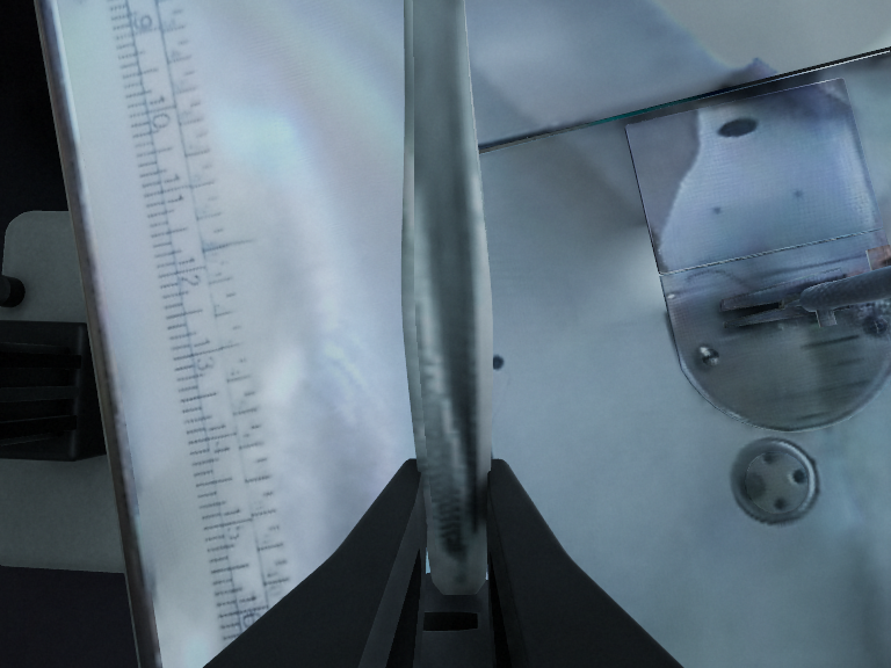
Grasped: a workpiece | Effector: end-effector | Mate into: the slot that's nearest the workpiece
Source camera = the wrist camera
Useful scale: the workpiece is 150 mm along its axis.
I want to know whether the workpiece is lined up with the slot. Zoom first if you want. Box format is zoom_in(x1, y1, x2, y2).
zoom_in(330, 338, 660, 668)
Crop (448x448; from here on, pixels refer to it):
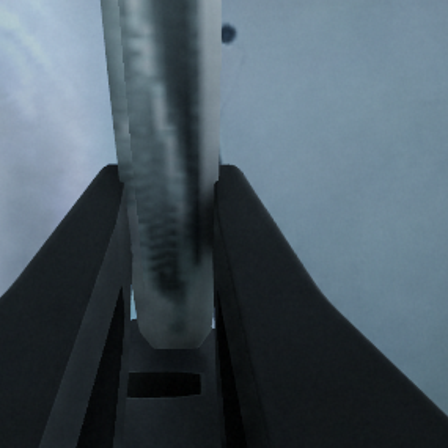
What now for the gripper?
Tilt the workpiece's tail end 20° away from the viewer, pivoting on its leading end. Shift the workpiece 3.1 mm to the left and 5.0 mm toward the viewer. Then guide it straight in.
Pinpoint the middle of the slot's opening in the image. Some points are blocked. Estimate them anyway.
(158, 384)
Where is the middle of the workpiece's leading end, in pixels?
(175, 338)
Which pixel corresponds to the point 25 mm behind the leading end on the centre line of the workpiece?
(173, 252)
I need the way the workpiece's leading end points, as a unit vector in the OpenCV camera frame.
[0.03, 0.74, 0.67]
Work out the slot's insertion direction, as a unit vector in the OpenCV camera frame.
[0.05, 0.93, 0.37]
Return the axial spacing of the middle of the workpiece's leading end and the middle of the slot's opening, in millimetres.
3.9
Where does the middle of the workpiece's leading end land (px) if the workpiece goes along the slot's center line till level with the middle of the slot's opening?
(176, 357)
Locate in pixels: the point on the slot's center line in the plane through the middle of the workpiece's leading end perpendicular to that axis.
(157, 365)
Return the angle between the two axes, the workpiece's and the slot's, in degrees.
20
